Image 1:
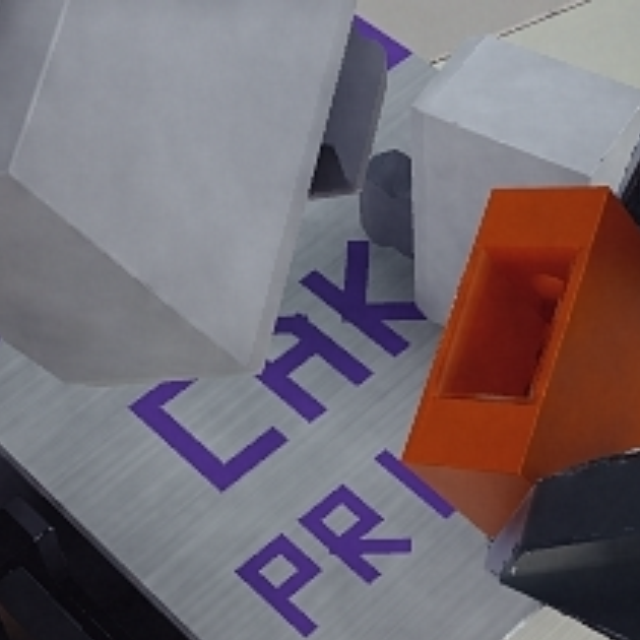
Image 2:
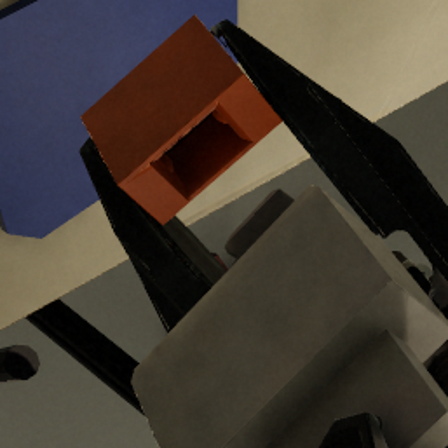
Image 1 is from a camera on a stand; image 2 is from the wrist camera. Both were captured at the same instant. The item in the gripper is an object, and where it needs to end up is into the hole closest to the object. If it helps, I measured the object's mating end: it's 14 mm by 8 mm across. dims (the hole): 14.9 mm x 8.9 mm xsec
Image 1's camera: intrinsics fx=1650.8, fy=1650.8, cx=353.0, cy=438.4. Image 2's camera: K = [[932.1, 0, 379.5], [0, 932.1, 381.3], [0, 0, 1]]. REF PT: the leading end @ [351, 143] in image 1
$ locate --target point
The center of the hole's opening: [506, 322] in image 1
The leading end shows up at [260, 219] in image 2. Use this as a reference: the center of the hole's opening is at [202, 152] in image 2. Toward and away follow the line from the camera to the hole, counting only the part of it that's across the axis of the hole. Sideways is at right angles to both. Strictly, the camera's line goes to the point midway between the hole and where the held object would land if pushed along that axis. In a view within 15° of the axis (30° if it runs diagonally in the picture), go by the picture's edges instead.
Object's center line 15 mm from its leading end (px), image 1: [254, 40]
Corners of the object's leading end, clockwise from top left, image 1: [335, 91], [396, 79], [367, 199], [305, 209]
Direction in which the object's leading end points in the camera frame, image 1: [0.52, 0.43, 0.74]
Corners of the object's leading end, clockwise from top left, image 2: [272, 184], [296, 203], [248, 254], [223, 236]
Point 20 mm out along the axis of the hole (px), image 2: [237, 205]
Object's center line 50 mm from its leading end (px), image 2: [390, 409]
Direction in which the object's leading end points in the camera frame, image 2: [-0.44, -0.64, 0.63]
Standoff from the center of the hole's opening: 28.9 mm
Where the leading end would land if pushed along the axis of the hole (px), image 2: [207, 140]
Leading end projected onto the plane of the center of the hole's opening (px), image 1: [502, 302]
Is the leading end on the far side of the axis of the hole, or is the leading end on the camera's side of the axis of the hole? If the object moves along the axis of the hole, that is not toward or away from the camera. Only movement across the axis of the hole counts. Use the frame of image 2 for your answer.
Camera's side
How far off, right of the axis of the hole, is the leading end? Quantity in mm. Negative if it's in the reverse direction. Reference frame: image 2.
+2.0
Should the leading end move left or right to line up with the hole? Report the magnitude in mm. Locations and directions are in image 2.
Left, 2.0 mm
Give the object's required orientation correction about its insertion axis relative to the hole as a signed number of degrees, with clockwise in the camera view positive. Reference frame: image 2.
7°
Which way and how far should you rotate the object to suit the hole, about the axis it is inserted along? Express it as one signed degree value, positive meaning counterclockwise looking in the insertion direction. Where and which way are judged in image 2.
-7°
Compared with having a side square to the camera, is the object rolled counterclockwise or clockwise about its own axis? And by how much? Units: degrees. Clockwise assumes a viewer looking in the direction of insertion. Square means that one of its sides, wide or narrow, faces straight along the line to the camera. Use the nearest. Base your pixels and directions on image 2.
Counterclockwise, 15°
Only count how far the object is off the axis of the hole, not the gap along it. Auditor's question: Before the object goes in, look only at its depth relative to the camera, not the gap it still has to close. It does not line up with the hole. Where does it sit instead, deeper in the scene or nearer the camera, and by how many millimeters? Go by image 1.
Deeper in the scene, 2.3 mm
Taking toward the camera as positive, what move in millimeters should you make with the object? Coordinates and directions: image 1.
2.3 mm
